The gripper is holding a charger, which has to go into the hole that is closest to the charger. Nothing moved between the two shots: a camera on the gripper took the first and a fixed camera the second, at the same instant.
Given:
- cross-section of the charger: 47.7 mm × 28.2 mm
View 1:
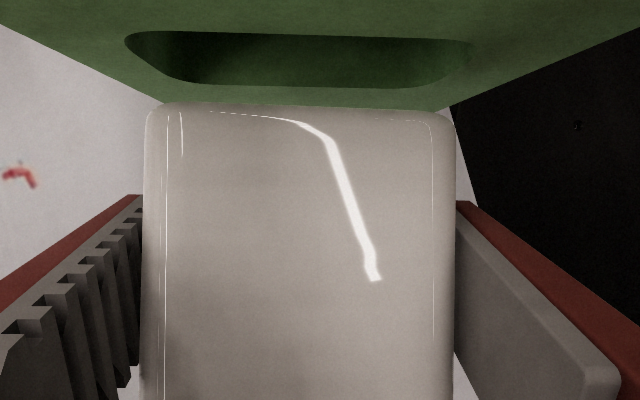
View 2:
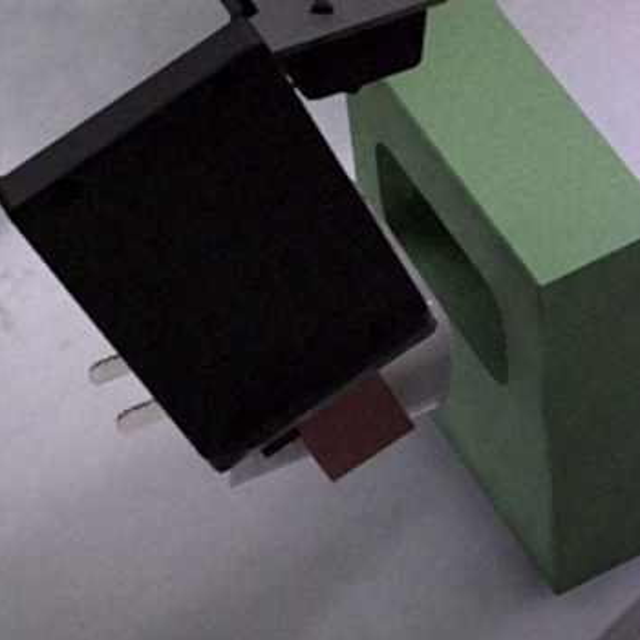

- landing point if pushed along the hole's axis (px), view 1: x=303, y=68
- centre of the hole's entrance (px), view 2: x=440, y=263
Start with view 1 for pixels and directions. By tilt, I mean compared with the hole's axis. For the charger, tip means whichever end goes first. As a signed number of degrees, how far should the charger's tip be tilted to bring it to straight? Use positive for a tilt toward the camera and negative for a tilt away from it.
+5.6°
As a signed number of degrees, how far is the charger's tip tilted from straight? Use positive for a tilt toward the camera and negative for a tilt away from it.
-5.6°
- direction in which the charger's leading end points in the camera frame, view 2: [0.91, -0.36, 0.22]
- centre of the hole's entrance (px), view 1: x=304, y=67
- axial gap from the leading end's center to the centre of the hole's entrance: 9.1 mm
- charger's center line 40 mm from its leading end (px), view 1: x=299, y=356
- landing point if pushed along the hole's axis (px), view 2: x=440, y=265
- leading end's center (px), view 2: x=400, y=285
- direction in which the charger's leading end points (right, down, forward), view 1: [0.02, -1.00, 0.02]
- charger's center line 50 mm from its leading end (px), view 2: x=169, y=376
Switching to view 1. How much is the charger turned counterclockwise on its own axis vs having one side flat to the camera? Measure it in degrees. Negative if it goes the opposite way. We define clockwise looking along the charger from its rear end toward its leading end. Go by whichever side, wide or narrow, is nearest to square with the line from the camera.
-2.6
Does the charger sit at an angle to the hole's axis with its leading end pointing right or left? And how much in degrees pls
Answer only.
right, 0.6°
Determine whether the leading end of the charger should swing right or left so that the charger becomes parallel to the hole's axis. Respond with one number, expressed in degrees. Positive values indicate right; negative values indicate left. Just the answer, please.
-0.6
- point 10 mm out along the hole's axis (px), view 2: x=396, y=285
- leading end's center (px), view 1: x=303, y=122
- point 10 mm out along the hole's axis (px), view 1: x=303, y=127
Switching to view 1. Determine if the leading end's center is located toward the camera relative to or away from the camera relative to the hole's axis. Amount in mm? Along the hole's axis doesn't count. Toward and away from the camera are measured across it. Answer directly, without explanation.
away, 0.7 mm
